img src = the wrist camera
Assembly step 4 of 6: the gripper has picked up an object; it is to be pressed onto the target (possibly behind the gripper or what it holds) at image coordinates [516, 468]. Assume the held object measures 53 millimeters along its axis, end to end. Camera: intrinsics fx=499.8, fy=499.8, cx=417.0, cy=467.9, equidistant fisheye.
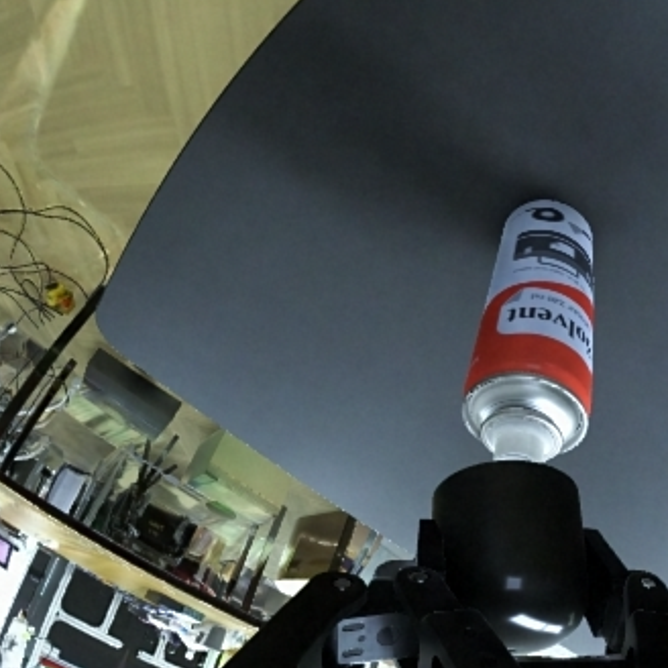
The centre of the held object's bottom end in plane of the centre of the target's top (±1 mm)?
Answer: No
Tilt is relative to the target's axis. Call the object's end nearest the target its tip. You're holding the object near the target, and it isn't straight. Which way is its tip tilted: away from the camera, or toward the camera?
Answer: away
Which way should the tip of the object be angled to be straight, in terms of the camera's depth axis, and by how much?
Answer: Toward the camera, 2°
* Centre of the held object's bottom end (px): (505, 501)
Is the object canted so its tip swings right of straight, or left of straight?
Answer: Left
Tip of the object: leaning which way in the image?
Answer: Left
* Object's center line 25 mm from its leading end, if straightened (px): (493, 566)
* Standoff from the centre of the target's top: 15 mm
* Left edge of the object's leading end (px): (432, 501)
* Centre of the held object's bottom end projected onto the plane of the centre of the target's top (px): (511, 467)
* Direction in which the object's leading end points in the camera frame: [0.05, -0.83, 0.56]
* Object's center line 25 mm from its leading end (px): (508, 567)
